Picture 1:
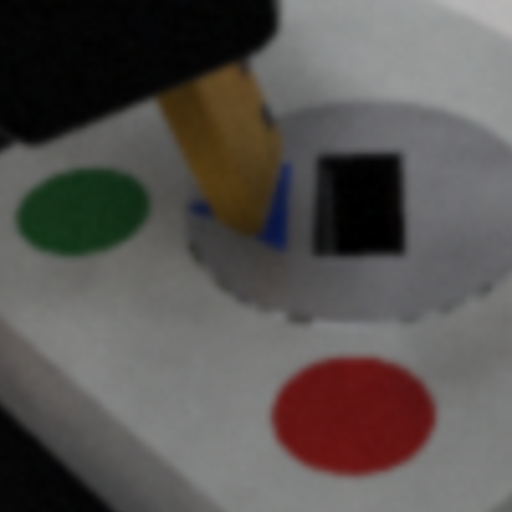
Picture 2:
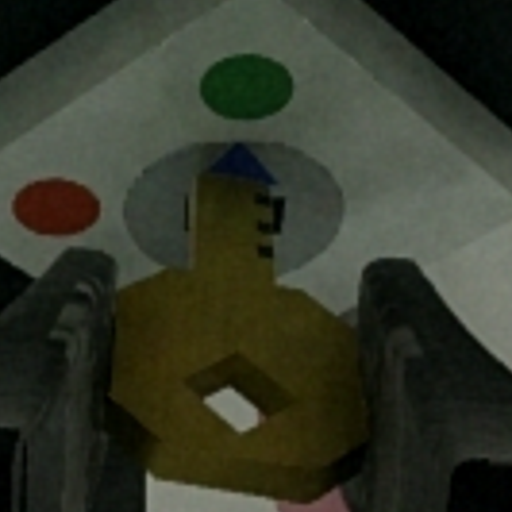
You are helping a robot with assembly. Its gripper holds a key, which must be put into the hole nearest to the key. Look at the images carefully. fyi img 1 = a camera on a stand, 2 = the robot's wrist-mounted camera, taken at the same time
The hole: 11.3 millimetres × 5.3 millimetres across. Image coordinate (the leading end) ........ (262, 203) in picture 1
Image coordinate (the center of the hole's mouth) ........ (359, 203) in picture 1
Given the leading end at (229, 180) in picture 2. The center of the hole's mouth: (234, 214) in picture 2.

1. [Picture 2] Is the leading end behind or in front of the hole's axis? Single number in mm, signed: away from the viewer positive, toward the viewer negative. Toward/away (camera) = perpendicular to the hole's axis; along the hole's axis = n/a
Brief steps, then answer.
Picture 2: leading end at (229, 180), hole at (234, 214)
Picture 1: leading end at (262, 203), hole at (359, 203)
Let g be the gap along the axis, d the offset away from picture 2's camera, and s the offset to the right in picture 2
s ≈ -0.4 mm
In picture 2 it looks -4.4 mm out along the axis: 0.76 g + 0.64 d = -4.4
In picture 1 it looks -8.1 mm across the axis (right is positive): 1.0 d - 0.04 s = -8.1
Solving: g = 1.0 mm, d = -8.1 mm
Final answer: -8.1

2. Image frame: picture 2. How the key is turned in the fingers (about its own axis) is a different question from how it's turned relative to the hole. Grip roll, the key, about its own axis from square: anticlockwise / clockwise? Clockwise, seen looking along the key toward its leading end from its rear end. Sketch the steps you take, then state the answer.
Across its leading end, its midline runs from (196, 174) to (263, 186)
Square in the fingers, that would run from (195, 179) to (263, 182)
So it's rolled about 9° clockwise
Final answer: clockwise

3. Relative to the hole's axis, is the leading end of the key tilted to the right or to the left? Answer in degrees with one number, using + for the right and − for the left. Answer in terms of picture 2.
0

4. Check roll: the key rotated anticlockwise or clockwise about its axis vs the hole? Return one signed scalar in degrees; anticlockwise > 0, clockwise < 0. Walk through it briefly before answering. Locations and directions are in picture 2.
Across its leading end, its midline runs from (196, 174) to (263, 186)
Matched to the hole, that would run from (195, 179) to (263, 182)
So it's rolled about 9° clockwise
Final answer: -9

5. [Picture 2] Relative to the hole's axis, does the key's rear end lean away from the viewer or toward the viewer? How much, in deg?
toward, 16 degrees

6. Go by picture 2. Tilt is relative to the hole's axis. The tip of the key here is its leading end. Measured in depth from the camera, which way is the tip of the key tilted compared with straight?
Away from the camera
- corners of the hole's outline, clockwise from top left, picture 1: (324, 160), (394, 157), (396, 249), (321, 250)
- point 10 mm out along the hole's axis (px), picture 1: (354, 108)
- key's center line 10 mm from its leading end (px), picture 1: (219, 116)
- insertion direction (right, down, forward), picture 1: [0.15, 0.76, 0.63]
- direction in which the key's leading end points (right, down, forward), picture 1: [0.41, 0.71, 0.57]
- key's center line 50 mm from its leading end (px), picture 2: (236, 448)
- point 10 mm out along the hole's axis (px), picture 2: (236, 274)
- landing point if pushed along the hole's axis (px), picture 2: (229, 174)
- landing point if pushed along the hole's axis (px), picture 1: (263, 213)
